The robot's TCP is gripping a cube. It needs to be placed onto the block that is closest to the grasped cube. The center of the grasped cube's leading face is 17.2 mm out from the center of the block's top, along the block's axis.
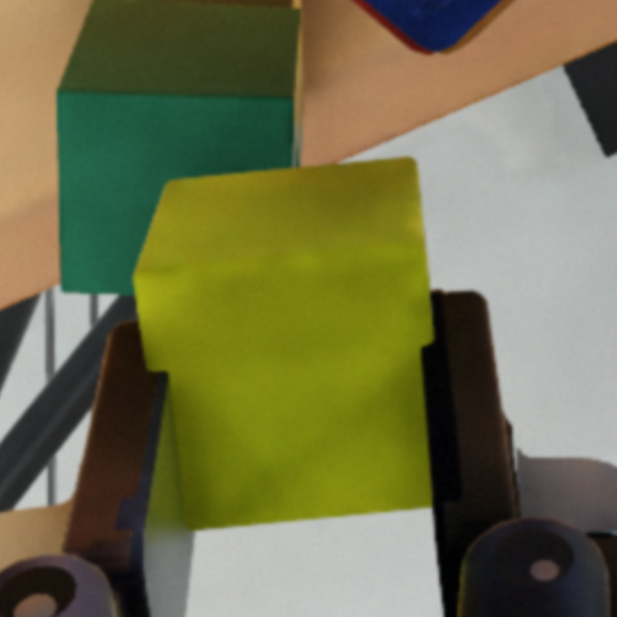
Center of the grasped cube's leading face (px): [304, 283]
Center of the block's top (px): [174, 199]
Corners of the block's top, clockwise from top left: [54, 89], [296, 98], [288, 303], [58, 295]
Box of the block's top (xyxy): [54, 89, 296, 303]
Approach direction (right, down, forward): [-0.02, -0.36, 0.93]
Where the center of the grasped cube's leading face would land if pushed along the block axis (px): [308, 208]
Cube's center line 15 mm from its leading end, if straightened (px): [300, 360]
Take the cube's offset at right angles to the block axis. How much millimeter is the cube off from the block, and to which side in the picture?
17 mm to the right
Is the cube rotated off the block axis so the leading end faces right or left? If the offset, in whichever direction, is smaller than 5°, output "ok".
ok
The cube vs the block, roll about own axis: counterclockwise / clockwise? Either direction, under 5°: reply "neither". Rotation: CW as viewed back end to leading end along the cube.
Counterclockwise
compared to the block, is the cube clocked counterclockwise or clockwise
counterclockwise
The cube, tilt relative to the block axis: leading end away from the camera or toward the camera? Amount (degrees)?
9° away
